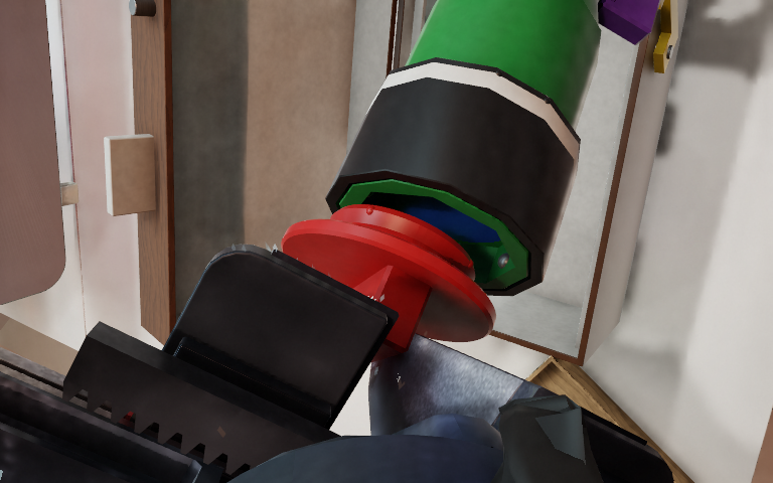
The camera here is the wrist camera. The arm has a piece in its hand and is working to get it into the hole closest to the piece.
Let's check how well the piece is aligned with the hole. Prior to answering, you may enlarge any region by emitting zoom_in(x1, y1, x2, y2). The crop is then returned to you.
zoom_in(170, 0, 550, 380)
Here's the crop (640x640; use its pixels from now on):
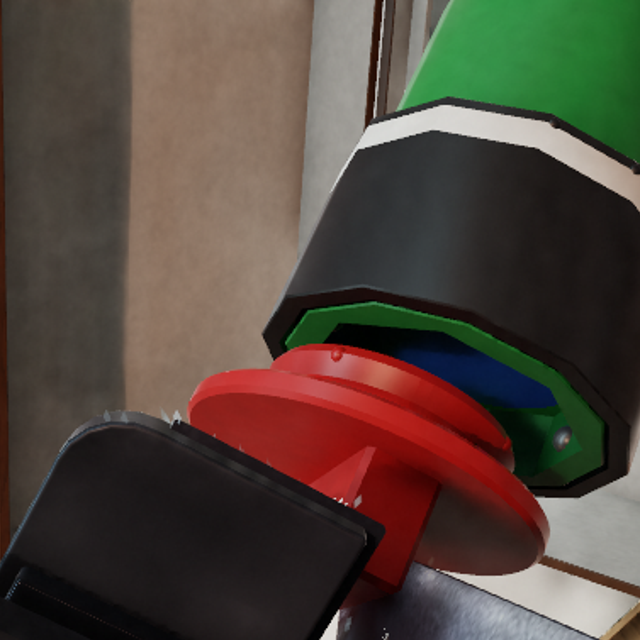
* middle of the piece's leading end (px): [393, 413]
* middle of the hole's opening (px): [440, 404]
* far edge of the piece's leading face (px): [377, 456]
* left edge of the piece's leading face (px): [271, 362]
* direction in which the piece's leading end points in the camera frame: [0.37, -0.85, 0.37]
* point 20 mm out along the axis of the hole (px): [396, 515]
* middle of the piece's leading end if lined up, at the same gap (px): [430, 430]
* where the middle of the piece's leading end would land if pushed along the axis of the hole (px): [404, 388]
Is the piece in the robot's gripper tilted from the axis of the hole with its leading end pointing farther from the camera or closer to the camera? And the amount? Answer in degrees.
closer, 1.6 degrees
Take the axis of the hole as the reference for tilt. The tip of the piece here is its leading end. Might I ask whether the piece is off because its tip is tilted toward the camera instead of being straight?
Yes
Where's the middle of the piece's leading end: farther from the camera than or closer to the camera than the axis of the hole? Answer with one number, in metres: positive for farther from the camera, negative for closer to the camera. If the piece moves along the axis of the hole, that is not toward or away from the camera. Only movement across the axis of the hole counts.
-0.001
